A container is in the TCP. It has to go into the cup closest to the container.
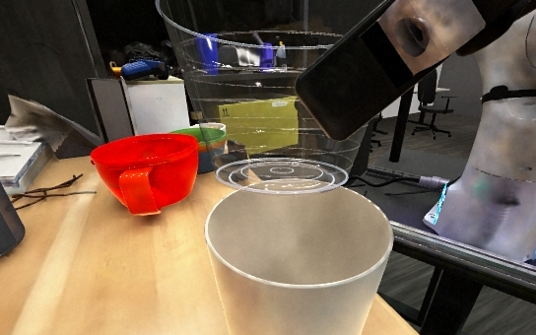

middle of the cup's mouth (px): [296, 216]
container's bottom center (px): [282, 177]
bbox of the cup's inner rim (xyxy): [207, 180, 389, 283]
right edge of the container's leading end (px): [344, 178]
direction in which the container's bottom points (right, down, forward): [-0.01, 0.95, 0.30]
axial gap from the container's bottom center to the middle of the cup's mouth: 24.8 mm
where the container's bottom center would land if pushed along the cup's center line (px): [282, 219]
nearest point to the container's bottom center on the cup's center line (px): [298, 174]
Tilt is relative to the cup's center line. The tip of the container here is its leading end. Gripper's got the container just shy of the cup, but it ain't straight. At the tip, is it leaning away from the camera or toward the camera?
Toward
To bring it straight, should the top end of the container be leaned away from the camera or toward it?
Lean it 8.6 degrees toward the camera.
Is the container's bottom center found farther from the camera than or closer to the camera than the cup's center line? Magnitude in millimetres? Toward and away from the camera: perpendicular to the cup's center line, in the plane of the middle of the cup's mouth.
closer, 3.7 mm
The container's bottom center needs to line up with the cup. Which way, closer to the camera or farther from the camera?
farther
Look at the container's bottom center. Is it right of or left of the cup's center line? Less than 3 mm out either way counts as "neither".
left
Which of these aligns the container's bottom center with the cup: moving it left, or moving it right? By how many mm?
right, 7.9 mm
